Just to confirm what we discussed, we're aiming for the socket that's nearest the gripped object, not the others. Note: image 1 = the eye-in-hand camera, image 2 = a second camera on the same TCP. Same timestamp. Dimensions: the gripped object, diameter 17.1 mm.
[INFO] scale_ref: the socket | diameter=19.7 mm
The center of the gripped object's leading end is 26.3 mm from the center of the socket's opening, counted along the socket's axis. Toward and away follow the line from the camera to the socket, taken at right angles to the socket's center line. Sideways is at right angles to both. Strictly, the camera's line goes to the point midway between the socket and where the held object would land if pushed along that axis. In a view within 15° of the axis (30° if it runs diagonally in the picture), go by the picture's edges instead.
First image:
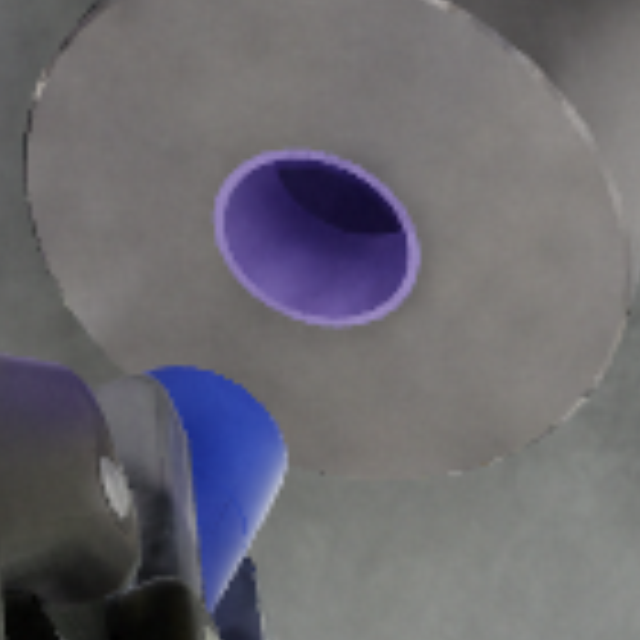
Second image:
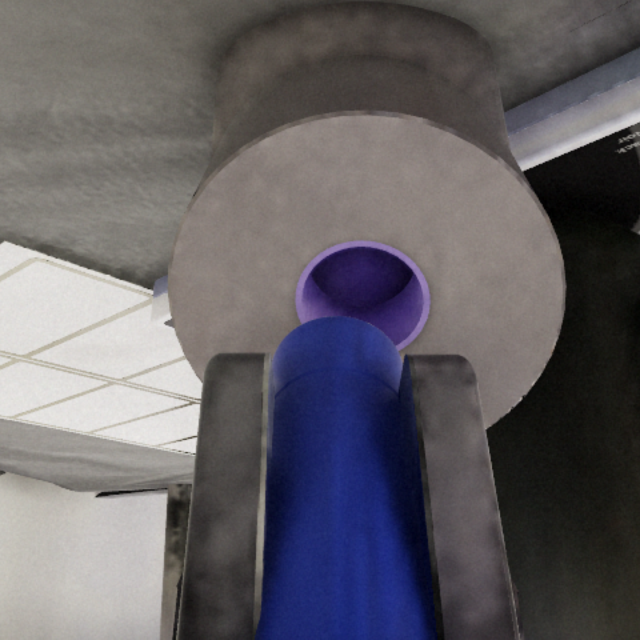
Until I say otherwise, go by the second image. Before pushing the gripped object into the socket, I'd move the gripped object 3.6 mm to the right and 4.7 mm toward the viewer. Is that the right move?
No. That move goes the wrong way. Shift the gripped object 3.6 mm to the right and 4.7 mm away from the viewer. Then push it straight in.
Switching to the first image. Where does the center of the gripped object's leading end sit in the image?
(200,438)
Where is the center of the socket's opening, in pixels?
(315,240)
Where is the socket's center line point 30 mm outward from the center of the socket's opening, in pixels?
(216,429)
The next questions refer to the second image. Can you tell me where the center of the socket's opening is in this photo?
(362,301)
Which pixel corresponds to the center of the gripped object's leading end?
(337,372)
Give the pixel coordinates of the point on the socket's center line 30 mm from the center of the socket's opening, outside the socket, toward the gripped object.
(365,423)
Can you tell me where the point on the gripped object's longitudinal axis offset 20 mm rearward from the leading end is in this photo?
(339,487)
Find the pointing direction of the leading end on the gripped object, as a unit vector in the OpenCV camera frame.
[0.06, -0.30, 0.95]
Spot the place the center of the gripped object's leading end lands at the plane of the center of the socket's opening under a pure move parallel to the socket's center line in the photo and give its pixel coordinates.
(340,275)
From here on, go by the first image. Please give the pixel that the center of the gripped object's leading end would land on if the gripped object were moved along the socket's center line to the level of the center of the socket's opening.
(287,274)
